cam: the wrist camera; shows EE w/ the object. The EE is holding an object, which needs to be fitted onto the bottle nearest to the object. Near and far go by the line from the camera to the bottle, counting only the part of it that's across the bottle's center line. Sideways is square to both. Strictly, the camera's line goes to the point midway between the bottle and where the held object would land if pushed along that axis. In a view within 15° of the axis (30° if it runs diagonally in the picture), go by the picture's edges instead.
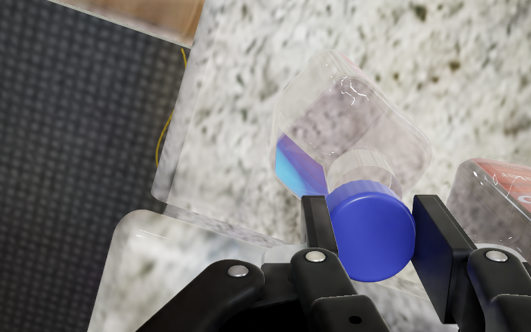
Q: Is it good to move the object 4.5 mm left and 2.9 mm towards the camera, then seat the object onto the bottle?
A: Not yet. That move goes the wrong way. Swing the object's back end 4.1° left and 6.2° away from the camera, pivoting on its leading end. Move the object 4.5 mm right and 2.9 mm towards the camera. Then guide it straight on.
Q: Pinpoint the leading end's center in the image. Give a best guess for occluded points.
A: (361, 223)
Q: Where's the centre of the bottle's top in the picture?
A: (366, 199)
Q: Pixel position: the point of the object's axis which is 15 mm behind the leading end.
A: (369, 237)
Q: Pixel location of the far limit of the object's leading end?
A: (376, 263)
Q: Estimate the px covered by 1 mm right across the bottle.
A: 2.8
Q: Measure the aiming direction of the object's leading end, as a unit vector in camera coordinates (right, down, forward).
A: [0.01, -0.19, 0.98]
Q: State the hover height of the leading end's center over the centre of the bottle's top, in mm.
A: 11.9 mm
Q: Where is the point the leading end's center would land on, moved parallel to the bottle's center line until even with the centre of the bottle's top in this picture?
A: (357, 210)
